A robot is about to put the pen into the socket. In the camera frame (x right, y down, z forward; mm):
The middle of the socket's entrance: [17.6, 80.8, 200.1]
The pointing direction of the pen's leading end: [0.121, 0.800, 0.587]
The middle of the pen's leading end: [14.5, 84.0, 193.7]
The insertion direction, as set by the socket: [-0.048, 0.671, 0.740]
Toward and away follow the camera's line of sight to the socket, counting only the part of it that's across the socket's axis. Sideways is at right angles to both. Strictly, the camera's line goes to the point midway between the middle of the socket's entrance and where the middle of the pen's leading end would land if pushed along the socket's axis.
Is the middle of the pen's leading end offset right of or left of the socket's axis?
left

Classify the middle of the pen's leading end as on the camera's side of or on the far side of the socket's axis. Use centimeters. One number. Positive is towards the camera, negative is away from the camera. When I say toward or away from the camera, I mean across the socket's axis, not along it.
0.74

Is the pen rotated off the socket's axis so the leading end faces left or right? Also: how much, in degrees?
right, 13 degrees

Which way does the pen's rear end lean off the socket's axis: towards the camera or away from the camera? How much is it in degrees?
away, 8 degrees
